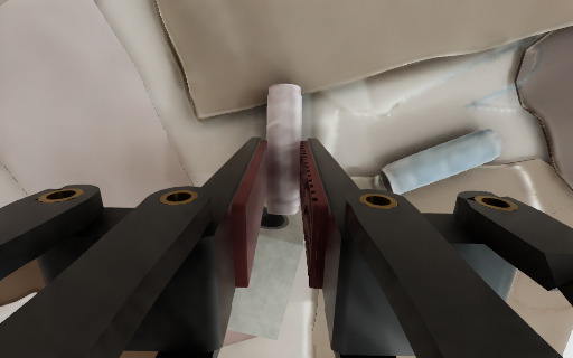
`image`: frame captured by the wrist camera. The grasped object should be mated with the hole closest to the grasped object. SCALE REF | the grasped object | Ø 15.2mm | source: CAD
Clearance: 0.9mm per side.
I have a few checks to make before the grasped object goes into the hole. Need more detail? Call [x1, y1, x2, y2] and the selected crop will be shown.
[200, 50, 390, 240]
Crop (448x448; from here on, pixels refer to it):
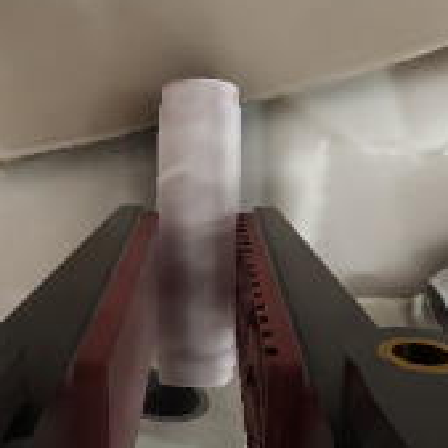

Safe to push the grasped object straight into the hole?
No. Swing the grasped object's rear end 12 degrees to the right and 17 degrees nearer to the camera, pivoting on its leading end. Move the grasped object 6.6 mm to the left. Then push it straight in.

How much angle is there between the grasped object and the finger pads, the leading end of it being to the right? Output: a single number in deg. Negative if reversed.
0
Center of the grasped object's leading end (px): (195, 381)
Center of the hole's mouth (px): (156, 392)
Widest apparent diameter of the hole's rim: 89 px
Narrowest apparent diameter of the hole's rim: 42 px
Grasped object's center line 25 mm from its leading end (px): (197, 249)
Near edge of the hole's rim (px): (150, 414)
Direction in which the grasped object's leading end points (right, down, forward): [-0.02, 1.00, 0.04]
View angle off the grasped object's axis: 81 degrees
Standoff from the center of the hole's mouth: 3.9 mm
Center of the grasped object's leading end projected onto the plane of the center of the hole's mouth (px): (191, 399)
